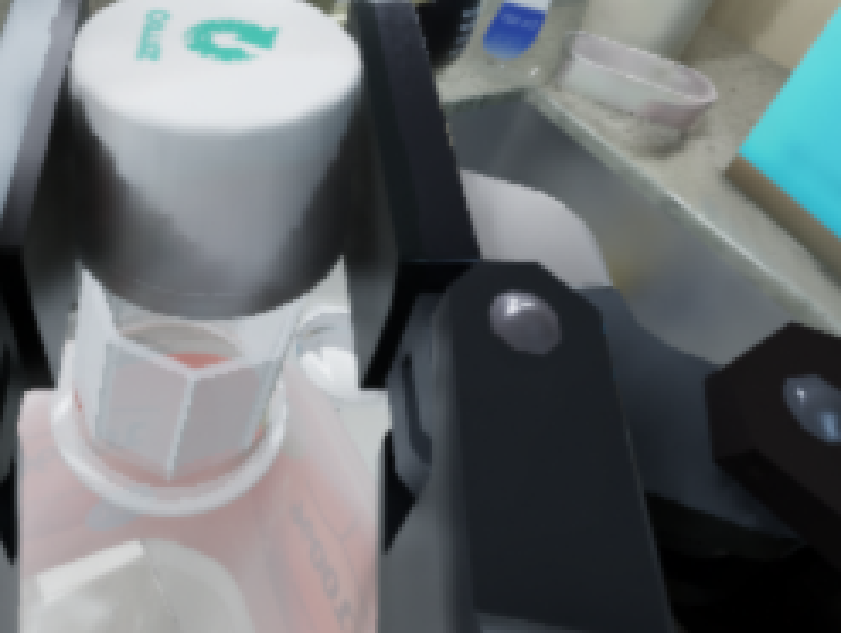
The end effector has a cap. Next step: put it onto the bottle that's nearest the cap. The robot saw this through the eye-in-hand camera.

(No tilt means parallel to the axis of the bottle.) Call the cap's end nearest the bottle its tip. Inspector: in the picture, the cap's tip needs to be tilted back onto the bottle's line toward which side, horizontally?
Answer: Left

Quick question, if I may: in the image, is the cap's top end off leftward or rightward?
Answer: It is off 7.7° leftward.

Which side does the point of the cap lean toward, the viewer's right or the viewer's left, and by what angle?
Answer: The viewer's right, 7.7°

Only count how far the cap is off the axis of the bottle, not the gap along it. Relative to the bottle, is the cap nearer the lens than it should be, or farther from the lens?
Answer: Farther
